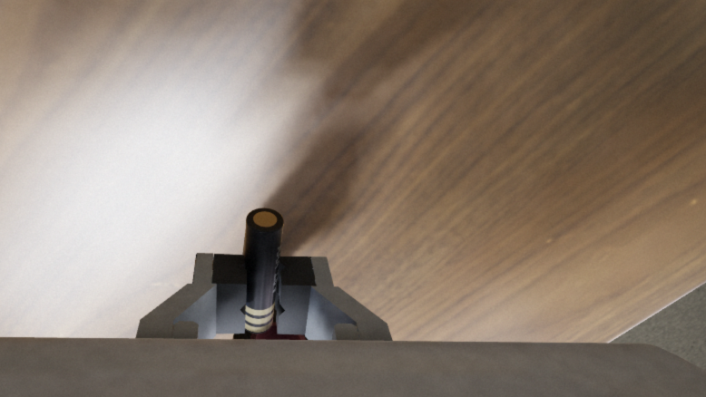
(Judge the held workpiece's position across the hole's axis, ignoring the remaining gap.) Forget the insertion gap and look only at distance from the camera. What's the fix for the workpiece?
Move it toward the camera.

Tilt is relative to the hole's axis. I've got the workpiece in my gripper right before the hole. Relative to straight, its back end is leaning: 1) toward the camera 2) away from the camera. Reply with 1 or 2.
1

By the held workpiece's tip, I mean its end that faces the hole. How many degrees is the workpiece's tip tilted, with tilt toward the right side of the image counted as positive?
2.1°

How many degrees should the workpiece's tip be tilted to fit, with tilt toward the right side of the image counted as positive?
-2.1°

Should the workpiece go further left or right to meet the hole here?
right
